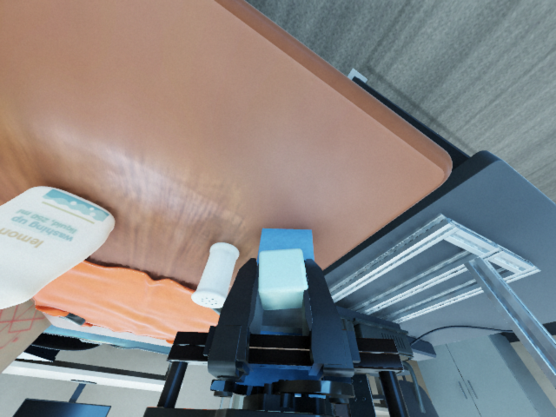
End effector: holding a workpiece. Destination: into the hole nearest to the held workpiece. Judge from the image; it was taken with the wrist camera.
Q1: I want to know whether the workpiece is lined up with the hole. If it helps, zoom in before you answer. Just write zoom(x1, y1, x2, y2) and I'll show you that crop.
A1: zoom(220, 220, 340, 340)
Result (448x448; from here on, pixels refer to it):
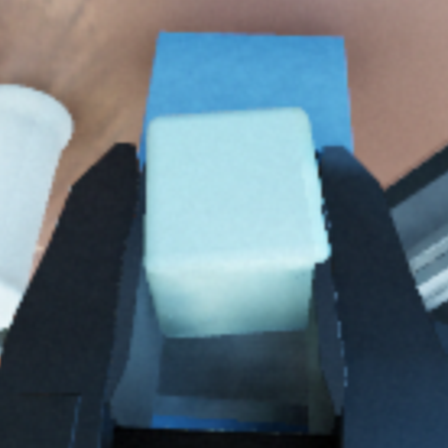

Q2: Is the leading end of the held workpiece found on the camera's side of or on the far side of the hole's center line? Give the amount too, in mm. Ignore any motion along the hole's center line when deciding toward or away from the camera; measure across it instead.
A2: far side, 5 mm

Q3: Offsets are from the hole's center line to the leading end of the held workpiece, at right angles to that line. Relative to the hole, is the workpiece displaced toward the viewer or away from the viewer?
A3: Away from the viewer

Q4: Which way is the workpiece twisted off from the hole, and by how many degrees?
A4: Counterclockwise, 7°

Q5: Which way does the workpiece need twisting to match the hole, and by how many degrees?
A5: Clockwise, 7°

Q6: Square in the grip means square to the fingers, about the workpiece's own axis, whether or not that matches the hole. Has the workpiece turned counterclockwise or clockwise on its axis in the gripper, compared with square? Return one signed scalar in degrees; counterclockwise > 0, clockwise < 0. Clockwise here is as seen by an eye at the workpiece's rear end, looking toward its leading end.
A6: 5

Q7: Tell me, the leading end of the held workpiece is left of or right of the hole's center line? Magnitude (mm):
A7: left, 1 mm

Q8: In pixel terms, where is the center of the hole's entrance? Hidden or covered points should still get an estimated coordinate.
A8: (241, 304)

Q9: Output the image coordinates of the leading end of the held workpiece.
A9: (236, 257)

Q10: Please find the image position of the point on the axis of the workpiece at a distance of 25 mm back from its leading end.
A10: (232, 178)

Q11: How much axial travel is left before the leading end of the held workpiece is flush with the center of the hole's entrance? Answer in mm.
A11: 8 mm

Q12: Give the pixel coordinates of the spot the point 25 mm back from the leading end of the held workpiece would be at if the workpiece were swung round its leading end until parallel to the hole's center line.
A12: (234, 175)

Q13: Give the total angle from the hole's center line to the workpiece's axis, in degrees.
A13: 1°
